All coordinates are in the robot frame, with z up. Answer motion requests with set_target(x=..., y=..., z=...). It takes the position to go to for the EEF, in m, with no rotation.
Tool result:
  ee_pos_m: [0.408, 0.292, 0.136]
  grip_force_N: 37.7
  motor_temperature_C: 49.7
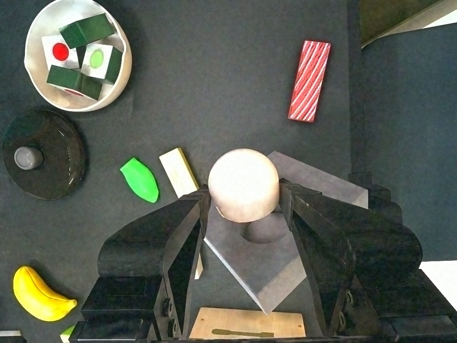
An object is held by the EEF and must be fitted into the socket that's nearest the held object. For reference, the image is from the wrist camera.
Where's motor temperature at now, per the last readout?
49.7 C
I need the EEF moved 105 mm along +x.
set_target(x=0.513, y=0.292, z=0.136)
